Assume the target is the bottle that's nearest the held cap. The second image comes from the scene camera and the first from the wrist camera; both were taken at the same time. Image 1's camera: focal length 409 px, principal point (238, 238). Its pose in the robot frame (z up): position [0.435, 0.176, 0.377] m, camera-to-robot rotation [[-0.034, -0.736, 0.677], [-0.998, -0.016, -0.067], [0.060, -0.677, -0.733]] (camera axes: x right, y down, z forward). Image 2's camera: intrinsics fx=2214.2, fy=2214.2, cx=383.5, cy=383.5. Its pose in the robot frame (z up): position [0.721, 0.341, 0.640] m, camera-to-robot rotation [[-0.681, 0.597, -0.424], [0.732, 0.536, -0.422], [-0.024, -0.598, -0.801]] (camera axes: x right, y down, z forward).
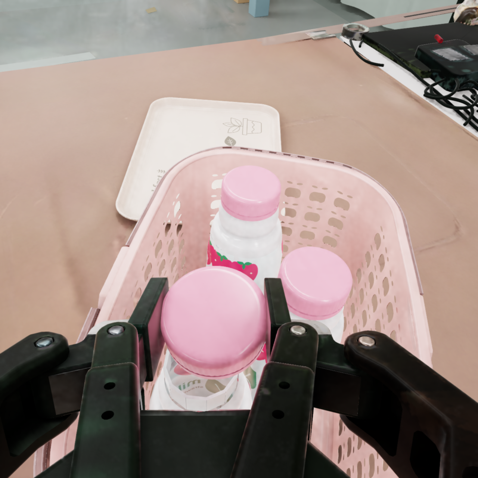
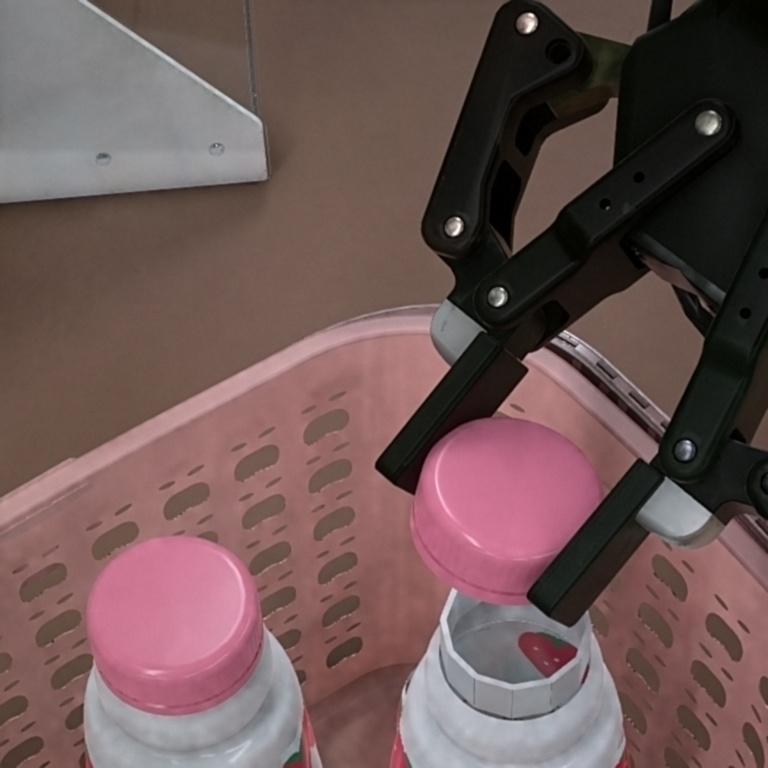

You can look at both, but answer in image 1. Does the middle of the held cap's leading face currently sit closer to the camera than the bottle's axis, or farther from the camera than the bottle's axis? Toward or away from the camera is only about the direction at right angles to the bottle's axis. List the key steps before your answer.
Image 1: lower end at (216, 327), bottle at (201, 362)
Image 2: lower end at (501, 529), bottle at (516, 623)
Let g be the gap along the axis, d the offset away from image 1's camera, and s the offset to the right in image 1
s ≈ 5.9 mm
In image 1 it looks 13.0 mm out along the axis: 0.44 g + 0.9 d - 0.03 s = 13.0
In image 2 it looks 20.0 mm out along the axis: 0.51 g - 0.68 d + 0.53 s = 20.0
Solving: g = 31.8 mm, d = -0.9 mm
Answer: Closer
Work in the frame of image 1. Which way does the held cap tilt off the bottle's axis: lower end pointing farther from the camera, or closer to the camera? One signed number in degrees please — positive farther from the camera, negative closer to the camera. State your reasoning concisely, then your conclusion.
Lower end at (216, 327)
10 mm back along its center line: (214, 317)
If it were straight, that would be at (216, 313)
The difference has a component of 3.9 px closer to the camera
At about 2.3 px/mm, that's 3.9 / 2.3 = 1.7 mm
Its rear end leans asin(1.7 / 10) = 10° that way, so its lower end points farther from the camera
Answer: 10
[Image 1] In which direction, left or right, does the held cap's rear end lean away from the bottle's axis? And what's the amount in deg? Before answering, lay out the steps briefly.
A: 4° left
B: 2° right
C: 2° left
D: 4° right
Lower end at (216, 327)
10 mm back along its center line: (214, 317)
If it were straight, that would be at (216, 313)
The difference has a component of 1.8 px left
At about 2.67 px/mm, that's 1.8 / 2.67 = 0.7 mm
Its rear end leans asin(0.7 / 10) = 4° that way, so its lower end points right
Answer: A
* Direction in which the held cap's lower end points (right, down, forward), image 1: [0.00, 0.54, 0.84]
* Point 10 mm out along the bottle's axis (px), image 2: (517, 600)
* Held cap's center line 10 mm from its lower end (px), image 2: (509, 501)
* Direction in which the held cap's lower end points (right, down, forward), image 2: [-0.14, 0.65, 0.74]
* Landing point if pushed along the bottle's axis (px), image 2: (498, 605)
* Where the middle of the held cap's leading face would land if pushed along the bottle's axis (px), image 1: (214, 364)
